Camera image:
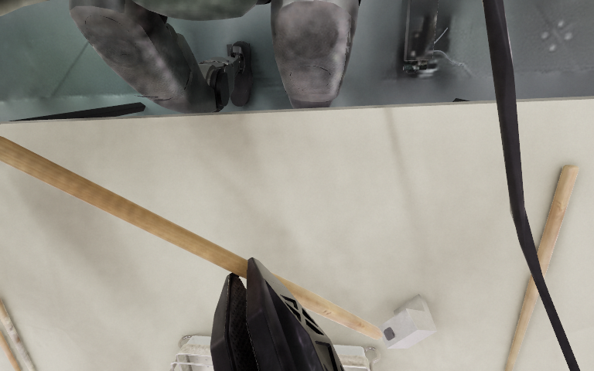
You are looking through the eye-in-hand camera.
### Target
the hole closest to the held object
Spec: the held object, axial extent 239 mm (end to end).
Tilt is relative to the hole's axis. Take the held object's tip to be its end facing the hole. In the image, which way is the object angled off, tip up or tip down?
Tip down
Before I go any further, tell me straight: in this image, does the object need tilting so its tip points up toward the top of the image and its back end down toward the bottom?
Yes
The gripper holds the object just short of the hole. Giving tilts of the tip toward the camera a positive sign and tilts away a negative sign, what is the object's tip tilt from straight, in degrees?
-12°
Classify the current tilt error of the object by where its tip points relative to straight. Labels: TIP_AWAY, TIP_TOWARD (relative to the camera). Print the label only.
TIP_AWAY
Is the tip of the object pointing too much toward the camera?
No
